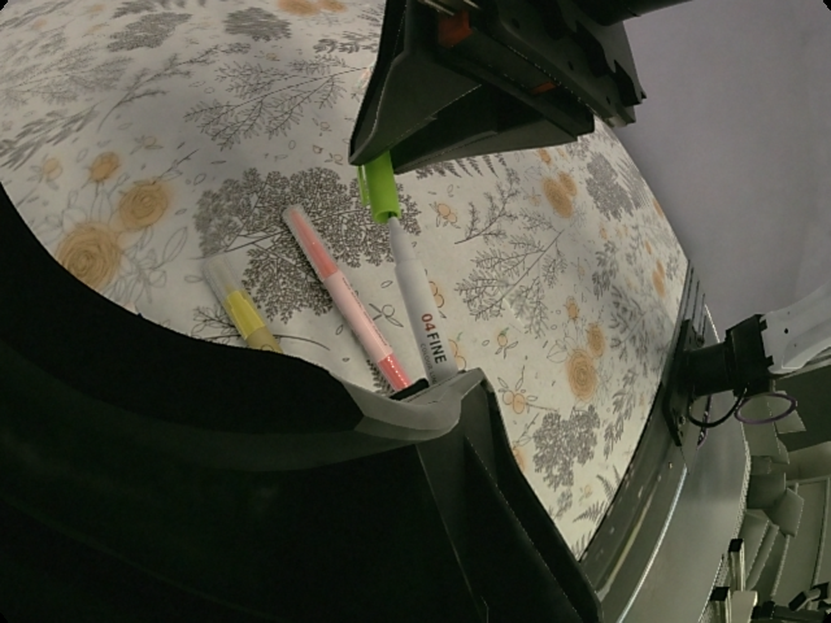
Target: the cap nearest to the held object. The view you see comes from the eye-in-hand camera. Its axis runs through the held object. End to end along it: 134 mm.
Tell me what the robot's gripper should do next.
Tilt the held object's back end 7° left and 4° farther from the camera, pivoting on its leading end. Shift the held object 1.5 mm left and 4.4 mm farther from the camera. Then guide it straight in.

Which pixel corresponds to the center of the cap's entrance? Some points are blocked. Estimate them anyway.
[386, 216]

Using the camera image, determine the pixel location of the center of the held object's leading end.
[389, 211]

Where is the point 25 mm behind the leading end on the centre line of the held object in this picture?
[408, 269]

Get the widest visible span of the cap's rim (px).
22

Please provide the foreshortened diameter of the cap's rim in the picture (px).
10

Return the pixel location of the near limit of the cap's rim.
[385, 211]

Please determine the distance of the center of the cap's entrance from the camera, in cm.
13.8 cm

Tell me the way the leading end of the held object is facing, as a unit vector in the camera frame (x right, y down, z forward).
[-0.29, -0.91, 0.28]

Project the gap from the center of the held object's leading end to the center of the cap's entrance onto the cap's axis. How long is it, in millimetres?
0.5 mm

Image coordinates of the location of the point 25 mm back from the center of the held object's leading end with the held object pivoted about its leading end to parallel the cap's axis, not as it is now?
[400, 273]

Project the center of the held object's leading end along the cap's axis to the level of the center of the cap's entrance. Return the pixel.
[389, 210]
